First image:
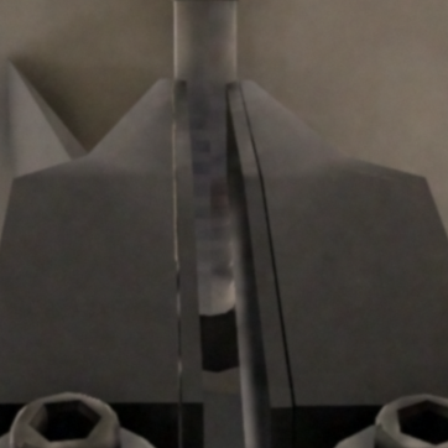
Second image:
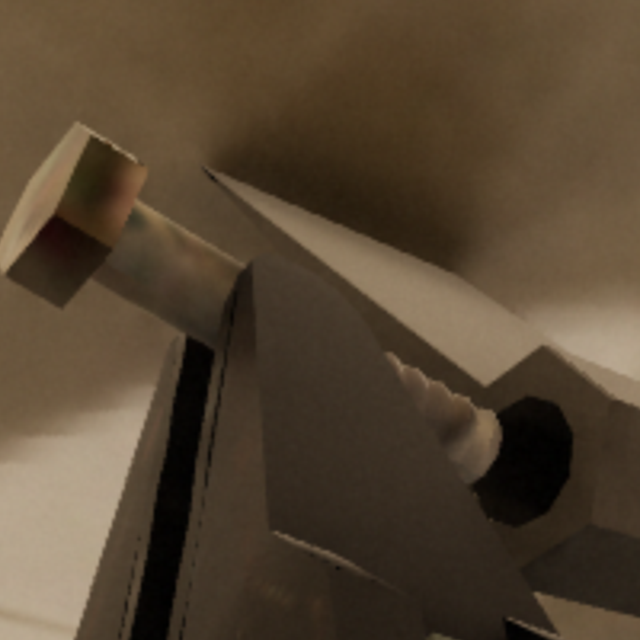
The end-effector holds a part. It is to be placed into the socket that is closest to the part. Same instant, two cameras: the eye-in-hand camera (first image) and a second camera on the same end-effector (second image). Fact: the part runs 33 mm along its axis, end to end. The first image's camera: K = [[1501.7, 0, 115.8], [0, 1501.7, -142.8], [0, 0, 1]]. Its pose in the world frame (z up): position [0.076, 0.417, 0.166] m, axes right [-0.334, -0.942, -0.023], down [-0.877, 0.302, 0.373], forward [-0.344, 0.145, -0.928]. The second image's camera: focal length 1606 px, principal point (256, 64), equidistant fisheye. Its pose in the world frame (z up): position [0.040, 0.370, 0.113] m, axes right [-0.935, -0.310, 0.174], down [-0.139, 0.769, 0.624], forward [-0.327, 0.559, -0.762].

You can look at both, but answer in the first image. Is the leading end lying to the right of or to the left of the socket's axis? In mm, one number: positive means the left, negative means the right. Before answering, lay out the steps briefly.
Leading end at (207, 304), socket at (210, 338)
Gap along the axis ≈ 4.0 mm
Pushed straight in, it lands at (206, 339)
Its miss has a component of 3.3 px to the left
Scale that way ≈ 10.78 px/mm
Offset = 3.3 / 10.78 = 0.3 mm
Answer: 0.3
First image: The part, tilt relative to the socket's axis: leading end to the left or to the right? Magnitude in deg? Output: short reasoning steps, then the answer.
Leading end at (207, 304)
20 mm back along its center line: (205, 92)
If it were straight, that would be at (209, 116)
The difference has a component of 4.6 px to the left
At about 11.3 px/mm, that's 4.6 / 11.3 = 0.4 mm
Its rear end leans asin(0.4 / 20) = 1° that way, so its leading end points to the right
Answer: Right, 1 deg
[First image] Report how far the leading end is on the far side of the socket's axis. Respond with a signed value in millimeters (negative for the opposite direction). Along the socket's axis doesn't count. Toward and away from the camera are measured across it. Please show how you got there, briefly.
The first image: leading end at (207, 304), socket at (210, 338)
The second image: leading end at (478, 452), socket at (522, 461)
Let g be the gap along the axis, d the offset away from the first image's camera, and s the offset to the right in the first image
s ≈ -0.3 mm
In the first image it looks 2.9 mm out along the axis: 0.77 g + 0.64 d = 2.9
In the second image it looks 0.4 mm across the axis (down is positive): -0.69 d - 0.73 s = 0.4
Solving: g = 4.0 mm, d = -0.3 mm
Answer: -0.3
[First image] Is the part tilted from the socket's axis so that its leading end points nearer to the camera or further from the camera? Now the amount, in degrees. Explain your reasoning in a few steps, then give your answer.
If it were straight, the part would be seen about 52° from end-on
It's seen about 67° from end-on
Its rear end leans 67 - 52 = 15° further from the camera, so its leading end points nearer to the camera
Answer: Nearer, 15 deg
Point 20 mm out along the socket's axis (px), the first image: (212, 154)
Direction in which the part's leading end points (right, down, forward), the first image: [0.01, 0.99, 0.11]
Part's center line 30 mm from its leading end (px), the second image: (89, 226)
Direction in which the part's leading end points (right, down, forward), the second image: [0.81, 0.52, 0.27]
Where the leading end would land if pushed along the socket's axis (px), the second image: (519, 466)
